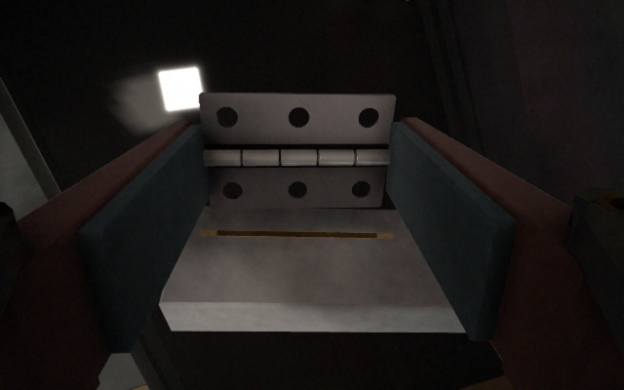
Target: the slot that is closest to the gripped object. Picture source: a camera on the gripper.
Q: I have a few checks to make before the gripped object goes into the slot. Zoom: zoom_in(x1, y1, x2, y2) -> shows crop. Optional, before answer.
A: zoom_in(160, 70, 440, 350)
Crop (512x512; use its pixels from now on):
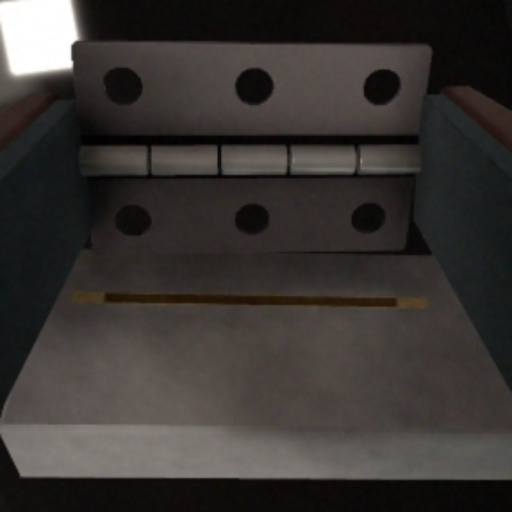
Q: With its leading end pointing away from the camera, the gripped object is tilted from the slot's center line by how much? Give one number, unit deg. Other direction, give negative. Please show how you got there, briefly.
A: If it were straight, the gripped object would be seen about 42° from end-on
It's seen about 59° from end-on
Its tail end leans 59 - 42 = 17° away from the camera, so its leading end points toward the camera
Answer: -17
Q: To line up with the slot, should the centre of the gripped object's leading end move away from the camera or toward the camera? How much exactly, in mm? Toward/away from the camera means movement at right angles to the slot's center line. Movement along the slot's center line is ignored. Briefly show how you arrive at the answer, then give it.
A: Leading end at [251, 251], slot at [251, 300]
Gap along the axis ≈ 12.3 mm
Pushed straight in, it lands at [250, 299]
Its miss has a component of 1.1 px away from the camera
Scale that way ≈ 4.68 px/mm
Offset = 1.1 / 4.68 = 0.2 mm
Answer: 0.2 mm toward
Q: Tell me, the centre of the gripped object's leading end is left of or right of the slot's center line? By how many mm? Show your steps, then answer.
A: Leading end at [251, 251], slot at [251, 300]
Gap along the axis ≈ 12.3 mm
Pushed straight in, it lands at [250, 299]
Its miss has a component of 1.5 px left
Scale that way ≈ 5.9 px/mm
Offset = 1.5 / 5.9 = 0.3 mm
Answer: 0.3 mm left
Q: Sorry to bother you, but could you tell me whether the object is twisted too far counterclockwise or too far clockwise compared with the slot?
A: Counterclockwise
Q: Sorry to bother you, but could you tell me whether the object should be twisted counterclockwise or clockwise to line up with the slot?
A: Clockwise
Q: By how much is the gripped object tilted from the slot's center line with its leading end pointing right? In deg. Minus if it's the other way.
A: 1
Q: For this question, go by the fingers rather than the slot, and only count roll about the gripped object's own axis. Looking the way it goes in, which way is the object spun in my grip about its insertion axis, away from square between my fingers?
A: Counterclockwise
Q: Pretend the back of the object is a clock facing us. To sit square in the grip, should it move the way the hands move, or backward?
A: It should move the way the hands move, 2°.
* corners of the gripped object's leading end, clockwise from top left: [93, 251], [403, 246], [405, 250], [92, 255]
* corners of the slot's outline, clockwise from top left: [104, 293], [396, 297], [398, 307], [102, 302]
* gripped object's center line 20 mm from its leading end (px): [253, 132]
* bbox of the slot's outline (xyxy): [102, 293, 398, 307]
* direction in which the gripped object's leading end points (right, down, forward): [-0.03, 0.87, 0.49]
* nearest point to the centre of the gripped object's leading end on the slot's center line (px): [253, 252]
